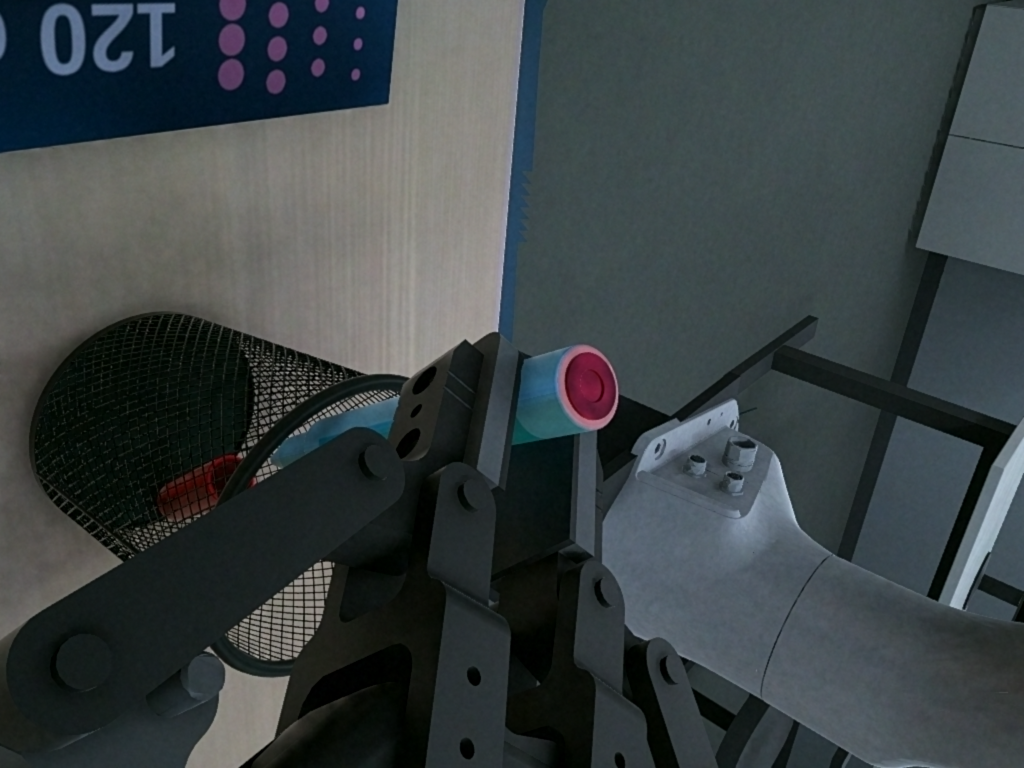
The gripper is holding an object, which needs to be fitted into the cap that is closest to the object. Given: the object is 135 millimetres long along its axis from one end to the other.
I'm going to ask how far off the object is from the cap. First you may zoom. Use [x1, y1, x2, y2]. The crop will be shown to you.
[170, 370, 360, 560]
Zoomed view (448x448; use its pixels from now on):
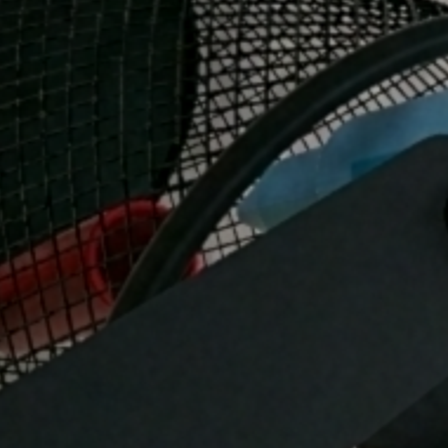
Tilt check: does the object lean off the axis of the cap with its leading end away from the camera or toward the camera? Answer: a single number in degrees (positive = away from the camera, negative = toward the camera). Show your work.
Leading end at (246, 212)
20 mm back along its center line: (318, 196)
If it were straight, that would be at (327, 180)
The difference has a component of 13.9 px toward the camera
At about 7.22 px/mm, that's 13.9 / 7.22 = 1.9 mm
Its back end leans asin(1.9 / 20) = 5° that way, so its leading end points away from the camera
=> 5
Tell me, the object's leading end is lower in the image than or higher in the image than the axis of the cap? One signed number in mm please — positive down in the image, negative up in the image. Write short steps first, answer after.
Leading end at (246, 212), cap at (145, 258)
Gap along the axis ≈ 28.4 mm
Pushed straight in, it lands at (145, 253)
Its miss has a component of 5.5 px up in the image
Scale that way ≈ 7.29 px/mm
Offset = 5.5 / 7.29 = 0.8 mm
=> -0.8
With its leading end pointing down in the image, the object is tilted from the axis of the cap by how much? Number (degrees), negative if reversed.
-4
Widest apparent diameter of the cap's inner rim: 102 px
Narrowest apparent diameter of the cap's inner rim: 95 px
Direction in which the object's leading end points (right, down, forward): [-0.64, 0.17, 0.75]
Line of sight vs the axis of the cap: 28°
